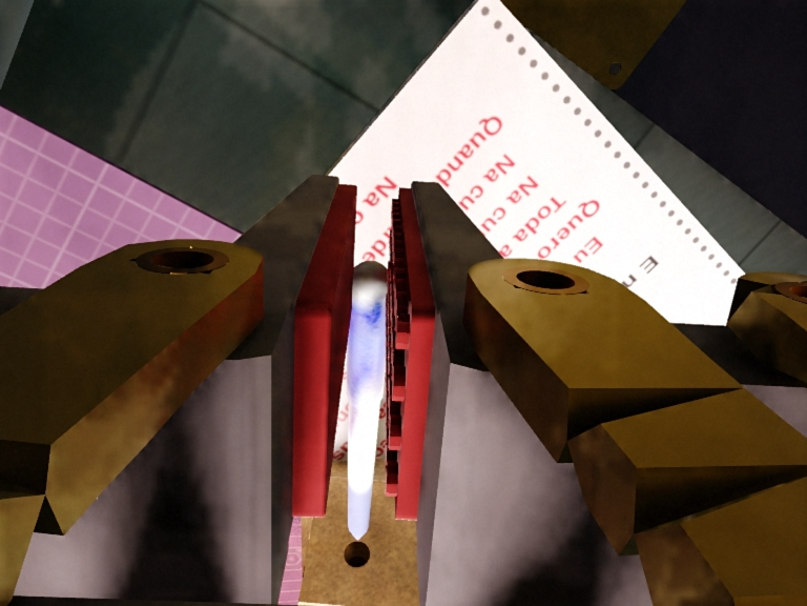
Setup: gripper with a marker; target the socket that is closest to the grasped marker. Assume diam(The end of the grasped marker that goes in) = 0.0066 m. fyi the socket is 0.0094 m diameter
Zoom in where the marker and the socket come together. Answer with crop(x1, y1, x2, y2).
crop(300, 490, 410, 600)
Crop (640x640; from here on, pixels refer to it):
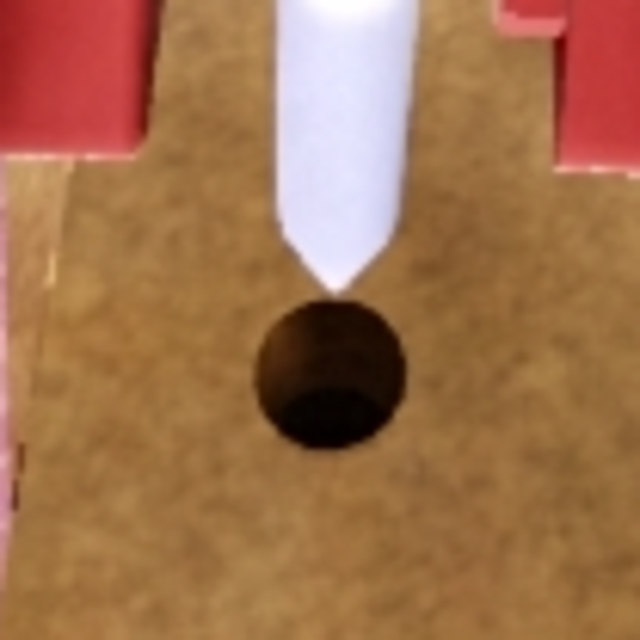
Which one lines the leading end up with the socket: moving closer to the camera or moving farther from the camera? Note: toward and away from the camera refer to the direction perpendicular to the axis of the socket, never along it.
closer
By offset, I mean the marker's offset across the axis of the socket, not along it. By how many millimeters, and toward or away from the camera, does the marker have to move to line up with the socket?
1.3 mm toward the camera.
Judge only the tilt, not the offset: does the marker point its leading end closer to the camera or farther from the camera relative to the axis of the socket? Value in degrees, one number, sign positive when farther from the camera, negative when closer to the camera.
+8
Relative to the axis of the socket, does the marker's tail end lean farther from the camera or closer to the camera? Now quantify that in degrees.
closer, 8°
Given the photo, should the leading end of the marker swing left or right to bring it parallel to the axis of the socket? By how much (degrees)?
right, 1°
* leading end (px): (335, 276)
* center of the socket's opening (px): (330, 373)
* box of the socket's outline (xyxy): [252, 298, 407, 451]
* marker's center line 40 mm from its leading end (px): (346, 53)
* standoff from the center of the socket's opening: 11.1 mm
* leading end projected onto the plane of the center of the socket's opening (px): (335, 352)
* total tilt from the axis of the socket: 8°
